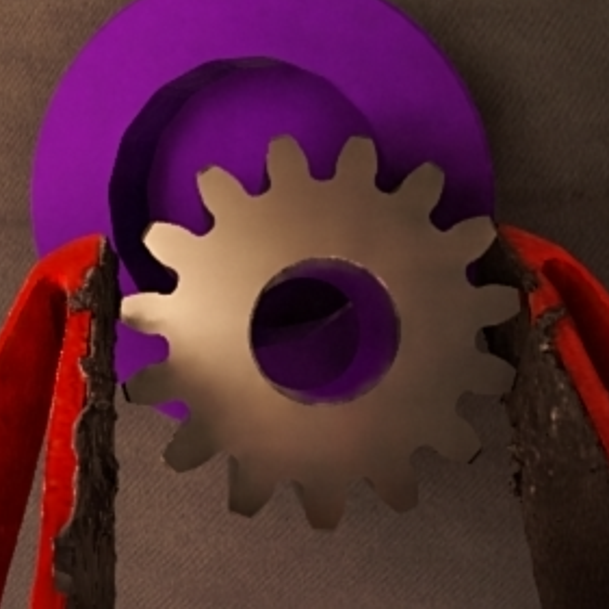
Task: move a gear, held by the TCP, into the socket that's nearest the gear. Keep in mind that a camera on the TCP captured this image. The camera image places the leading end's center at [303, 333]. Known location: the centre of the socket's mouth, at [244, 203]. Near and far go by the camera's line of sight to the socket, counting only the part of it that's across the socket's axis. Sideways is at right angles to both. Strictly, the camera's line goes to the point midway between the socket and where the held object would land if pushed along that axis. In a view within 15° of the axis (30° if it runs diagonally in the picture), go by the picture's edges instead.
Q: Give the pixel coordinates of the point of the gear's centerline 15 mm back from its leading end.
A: [314, 332]
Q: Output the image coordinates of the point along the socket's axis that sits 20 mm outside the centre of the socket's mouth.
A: [199, 213]
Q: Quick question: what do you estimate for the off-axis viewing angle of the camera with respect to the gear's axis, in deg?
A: 5
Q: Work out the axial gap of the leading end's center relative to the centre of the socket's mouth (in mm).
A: 10.5
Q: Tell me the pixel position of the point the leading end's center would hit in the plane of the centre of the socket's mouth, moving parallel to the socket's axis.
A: [318, 318]
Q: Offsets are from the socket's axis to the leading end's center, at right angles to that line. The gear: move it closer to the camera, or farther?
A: Farther
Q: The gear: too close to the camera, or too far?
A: Too close
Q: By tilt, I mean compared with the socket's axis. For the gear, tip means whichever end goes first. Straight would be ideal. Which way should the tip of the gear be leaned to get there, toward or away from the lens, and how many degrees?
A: Toward the lens, 21°
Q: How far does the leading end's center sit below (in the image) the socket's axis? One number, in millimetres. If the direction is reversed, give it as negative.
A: 19.8
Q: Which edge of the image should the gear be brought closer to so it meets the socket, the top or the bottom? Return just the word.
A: top
